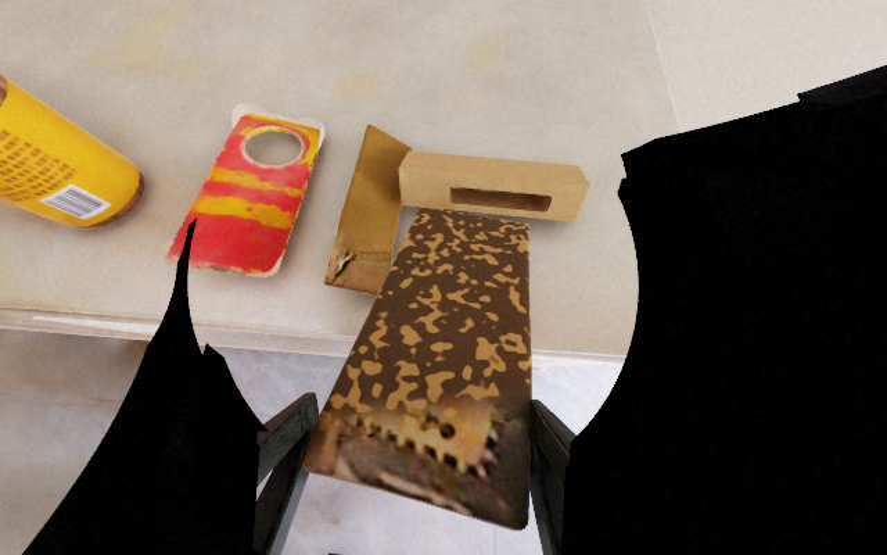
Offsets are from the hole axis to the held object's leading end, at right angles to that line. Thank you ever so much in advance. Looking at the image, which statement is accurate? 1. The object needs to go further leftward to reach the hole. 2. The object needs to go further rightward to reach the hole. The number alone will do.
2
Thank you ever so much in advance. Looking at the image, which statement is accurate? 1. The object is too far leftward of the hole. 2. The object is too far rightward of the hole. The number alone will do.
1
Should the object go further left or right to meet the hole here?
right
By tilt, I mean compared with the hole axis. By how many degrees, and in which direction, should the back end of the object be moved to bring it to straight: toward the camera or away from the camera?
3°, toward the camera
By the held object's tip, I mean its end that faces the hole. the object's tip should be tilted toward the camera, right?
no
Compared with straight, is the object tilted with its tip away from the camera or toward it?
It's tilted with its tip toward the camera.
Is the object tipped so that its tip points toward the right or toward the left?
Its tip points toward the right.
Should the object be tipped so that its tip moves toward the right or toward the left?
Its tip should move toward the left.
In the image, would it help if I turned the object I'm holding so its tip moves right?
No
